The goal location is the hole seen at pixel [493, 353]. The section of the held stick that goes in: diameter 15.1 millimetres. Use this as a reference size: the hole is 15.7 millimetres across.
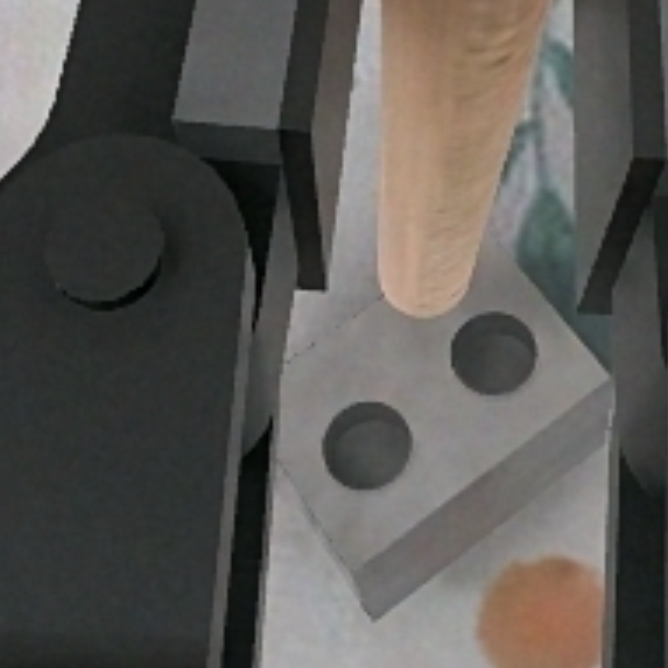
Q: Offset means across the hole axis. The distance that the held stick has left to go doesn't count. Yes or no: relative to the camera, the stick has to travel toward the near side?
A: Yes

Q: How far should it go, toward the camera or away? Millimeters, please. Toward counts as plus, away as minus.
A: +2 mm

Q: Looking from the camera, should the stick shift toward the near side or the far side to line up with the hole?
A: Near side

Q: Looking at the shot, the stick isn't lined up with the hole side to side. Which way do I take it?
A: Right

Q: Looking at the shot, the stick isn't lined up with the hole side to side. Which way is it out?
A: Left

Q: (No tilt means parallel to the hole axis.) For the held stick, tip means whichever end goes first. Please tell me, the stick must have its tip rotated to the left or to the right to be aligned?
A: To the right.

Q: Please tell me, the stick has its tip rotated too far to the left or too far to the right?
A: Too far to the left.

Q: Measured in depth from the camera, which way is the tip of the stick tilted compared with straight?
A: Away from the camera
